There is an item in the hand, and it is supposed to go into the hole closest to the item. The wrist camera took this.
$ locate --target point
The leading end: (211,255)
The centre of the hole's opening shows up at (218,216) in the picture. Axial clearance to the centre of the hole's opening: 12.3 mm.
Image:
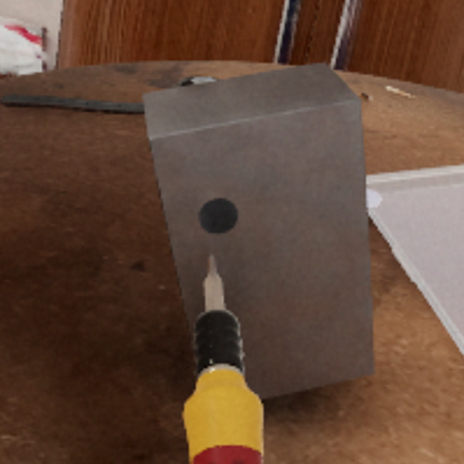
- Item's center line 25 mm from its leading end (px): (217,338)
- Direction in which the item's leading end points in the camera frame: [-0.10, -0.70, 0.70]
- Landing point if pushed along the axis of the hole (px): (205,230)
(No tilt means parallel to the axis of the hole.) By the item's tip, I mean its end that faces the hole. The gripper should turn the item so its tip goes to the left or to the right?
So the tip goes to the left.
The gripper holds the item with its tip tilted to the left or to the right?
The tip is tilted to the right.
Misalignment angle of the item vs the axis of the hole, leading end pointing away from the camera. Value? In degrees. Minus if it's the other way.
-14
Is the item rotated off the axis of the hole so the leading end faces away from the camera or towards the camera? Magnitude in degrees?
14° towards
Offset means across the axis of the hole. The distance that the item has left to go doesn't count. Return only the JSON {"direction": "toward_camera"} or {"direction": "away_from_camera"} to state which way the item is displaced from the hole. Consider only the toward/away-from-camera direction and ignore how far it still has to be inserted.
{"direction": "away_from_camera"}
